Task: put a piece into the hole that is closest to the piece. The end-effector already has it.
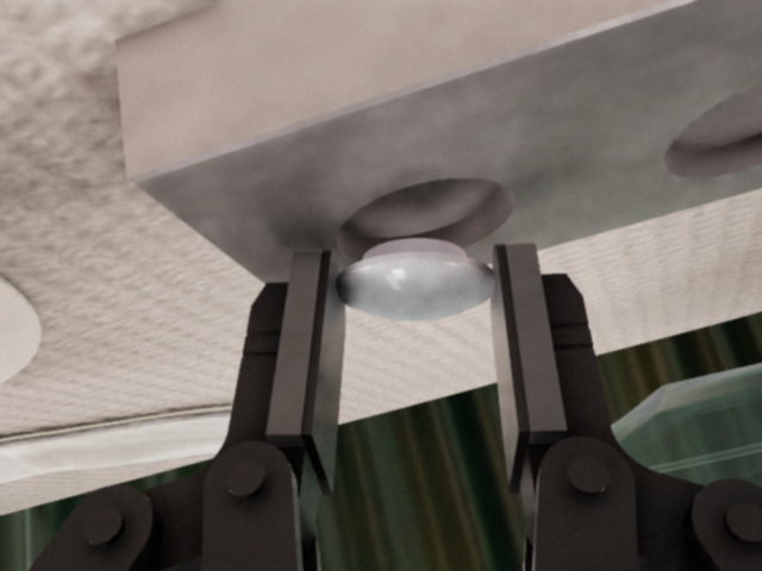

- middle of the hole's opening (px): [425, 225]
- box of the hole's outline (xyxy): [336, 178, 514, 264]
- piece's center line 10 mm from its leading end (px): [416, 310]
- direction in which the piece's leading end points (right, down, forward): [-0.01, -0.93, 0.36]
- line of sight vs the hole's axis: 65.7 degrees
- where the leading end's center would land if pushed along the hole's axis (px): [405, 222]
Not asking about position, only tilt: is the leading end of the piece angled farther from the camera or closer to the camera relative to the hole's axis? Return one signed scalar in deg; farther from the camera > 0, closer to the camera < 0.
1.6
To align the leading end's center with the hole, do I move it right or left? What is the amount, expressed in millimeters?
right, 3.6 mm
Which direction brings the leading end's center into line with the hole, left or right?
right
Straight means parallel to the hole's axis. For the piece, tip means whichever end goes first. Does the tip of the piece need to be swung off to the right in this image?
No.
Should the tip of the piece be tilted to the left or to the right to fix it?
The tip should be tilted to the left.
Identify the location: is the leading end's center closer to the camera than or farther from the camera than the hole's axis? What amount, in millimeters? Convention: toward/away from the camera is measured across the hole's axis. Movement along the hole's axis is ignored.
closer, 3.9 mm
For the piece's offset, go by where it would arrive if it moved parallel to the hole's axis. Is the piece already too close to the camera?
Yes
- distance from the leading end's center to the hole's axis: 5.3 mm
